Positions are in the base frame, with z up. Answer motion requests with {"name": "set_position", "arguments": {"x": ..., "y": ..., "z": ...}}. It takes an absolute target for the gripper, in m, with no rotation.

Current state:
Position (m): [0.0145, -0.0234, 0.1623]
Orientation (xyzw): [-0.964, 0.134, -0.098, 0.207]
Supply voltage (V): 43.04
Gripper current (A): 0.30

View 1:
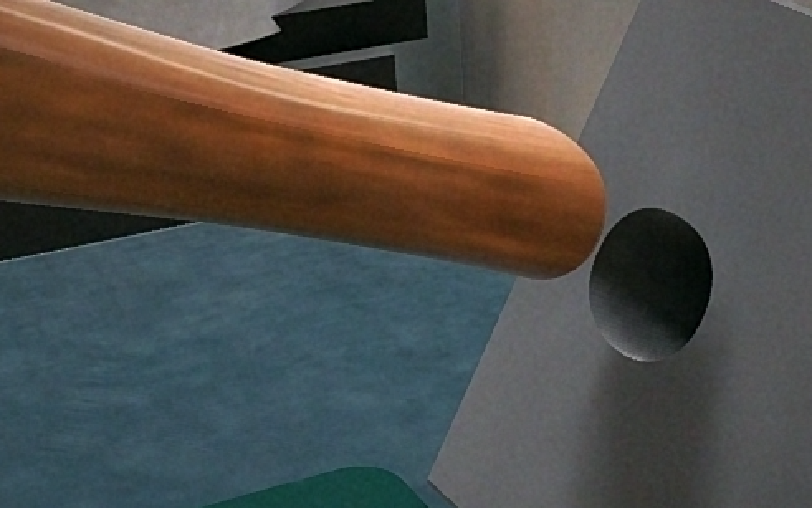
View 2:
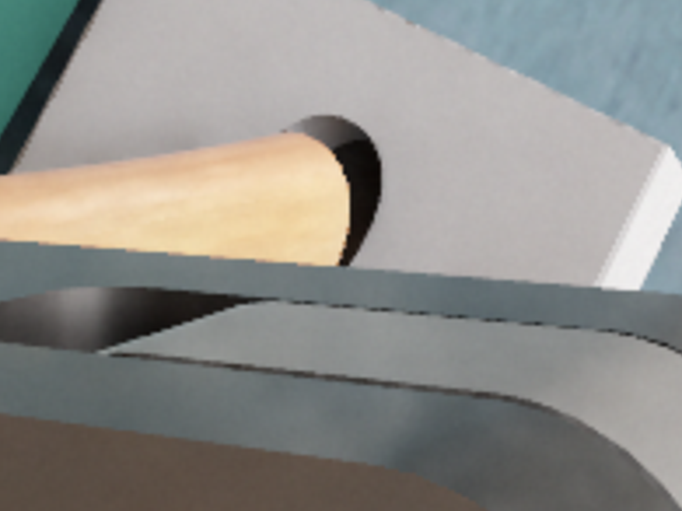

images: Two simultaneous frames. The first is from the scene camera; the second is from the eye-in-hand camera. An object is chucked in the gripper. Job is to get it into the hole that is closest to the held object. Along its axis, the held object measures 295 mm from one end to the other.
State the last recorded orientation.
[-0.964, 0.134, -0.098, 0.207]

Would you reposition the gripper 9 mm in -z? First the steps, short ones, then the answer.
Now at [0.0145, -0.0234, 0.1623]
Move by [0.0000, 0.0000, -0.0090]
x: 0.0145 + 0.0000 = 0.0145
y: -0.0234 + 0.0000 = -0.0234
z: 0.1623 - 0.0090 = 0.1533
Answer: {"name": "set_position", "arguments": {"x": 0.0145, "y": -0.0234, "z": 0.1533}}
